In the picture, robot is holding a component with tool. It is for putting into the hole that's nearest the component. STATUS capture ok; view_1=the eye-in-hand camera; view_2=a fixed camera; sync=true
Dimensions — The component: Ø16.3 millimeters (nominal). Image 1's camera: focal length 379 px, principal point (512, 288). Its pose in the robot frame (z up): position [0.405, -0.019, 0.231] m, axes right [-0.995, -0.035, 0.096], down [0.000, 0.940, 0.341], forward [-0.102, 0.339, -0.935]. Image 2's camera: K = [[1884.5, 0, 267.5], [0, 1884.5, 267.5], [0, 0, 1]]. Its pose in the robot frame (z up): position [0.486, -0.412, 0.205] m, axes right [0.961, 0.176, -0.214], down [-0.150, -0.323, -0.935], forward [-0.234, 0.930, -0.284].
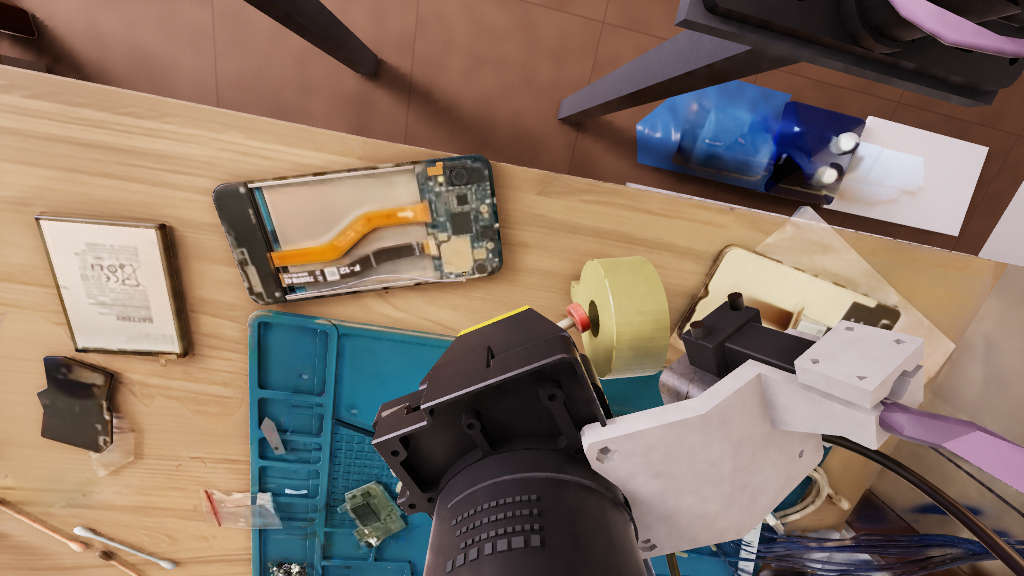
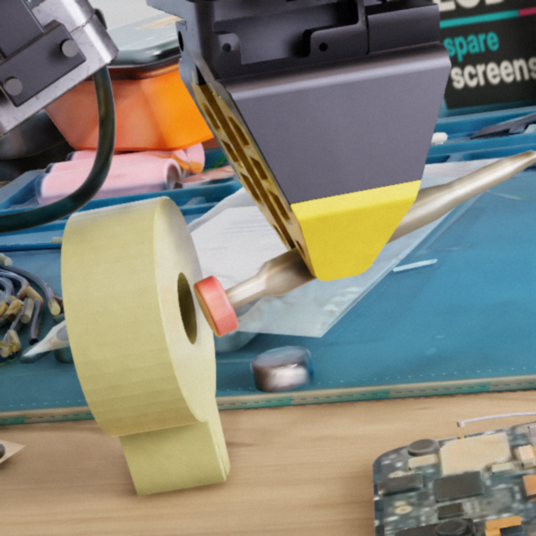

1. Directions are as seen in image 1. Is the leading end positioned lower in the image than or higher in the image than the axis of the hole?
Higher
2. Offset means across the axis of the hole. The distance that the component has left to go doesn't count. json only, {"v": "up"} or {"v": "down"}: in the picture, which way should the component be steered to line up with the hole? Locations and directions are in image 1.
{"v": "down"}
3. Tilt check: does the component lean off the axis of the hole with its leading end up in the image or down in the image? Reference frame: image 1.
Up
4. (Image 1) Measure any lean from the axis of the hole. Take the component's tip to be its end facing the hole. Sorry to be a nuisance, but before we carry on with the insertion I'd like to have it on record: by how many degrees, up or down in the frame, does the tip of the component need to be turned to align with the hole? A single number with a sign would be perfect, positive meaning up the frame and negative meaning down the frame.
-23°
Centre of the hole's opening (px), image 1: (593, 318)
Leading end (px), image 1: (583, 315)
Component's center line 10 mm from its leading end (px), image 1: (567, 323)
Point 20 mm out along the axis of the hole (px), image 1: (556, 321)
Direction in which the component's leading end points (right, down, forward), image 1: [0.88, -0.46, 0.09]
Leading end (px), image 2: (205, 311)
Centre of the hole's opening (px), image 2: (187, 308)
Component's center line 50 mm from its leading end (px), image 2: (366, 234)
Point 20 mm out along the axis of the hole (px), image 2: (257, 295)
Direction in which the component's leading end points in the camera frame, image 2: [-0.89, 0.42, -0.15]
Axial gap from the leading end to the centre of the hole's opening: 5.1 mm
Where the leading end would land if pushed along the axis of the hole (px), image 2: (187, 314)
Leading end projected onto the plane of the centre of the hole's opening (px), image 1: (593, 314)
